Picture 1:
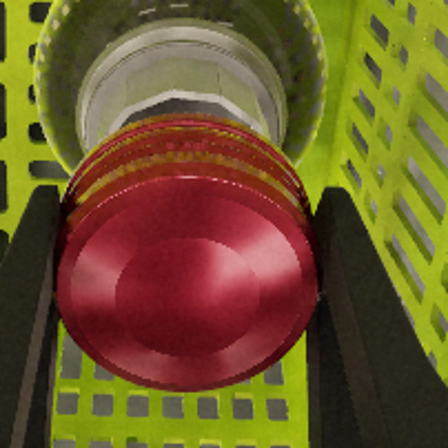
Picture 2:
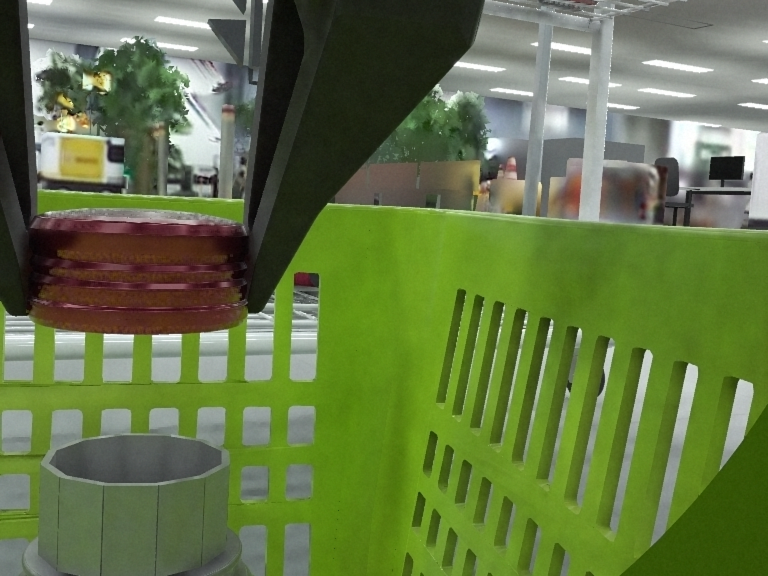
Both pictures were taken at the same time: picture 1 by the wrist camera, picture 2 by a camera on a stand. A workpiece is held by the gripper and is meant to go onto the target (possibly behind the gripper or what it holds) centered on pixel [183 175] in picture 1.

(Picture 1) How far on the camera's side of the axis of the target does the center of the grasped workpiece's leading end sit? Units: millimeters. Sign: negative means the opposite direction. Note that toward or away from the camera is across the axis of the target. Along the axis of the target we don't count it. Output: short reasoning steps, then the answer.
Picture 1: leading end at (184, 223), target at (183, 175)
Picture 2: leading end at (139, 320), target at (138, 456)
Let g be the gap along the axis, d the offset away from picture 1's camera, and s the offset to the right in picture 1
s ≈ -0.2 mm
In picture 1 it looks 7.4 mm out along the axis: 0.47 g + 0.88 d = 7.4
In picture 2 it looks 24.5 mm out along the axis: 0.96 g - 0.28 d + 0.03 s = 24.5
Solving: g = 24.2 mm, d = -4.5 mm
Answer: 4.5
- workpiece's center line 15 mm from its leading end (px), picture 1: (186, 278)
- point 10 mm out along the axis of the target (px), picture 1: (184, 203)
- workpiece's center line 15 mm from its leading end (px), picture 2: (142, 239)
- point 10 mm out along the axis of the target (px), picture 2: (140, 402)
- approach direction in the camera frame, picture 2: [-0.06, 0.99, 0.09]
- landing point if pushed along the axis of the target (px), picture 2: (135, 449)
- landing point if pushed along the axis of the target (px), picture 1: (181, 152)
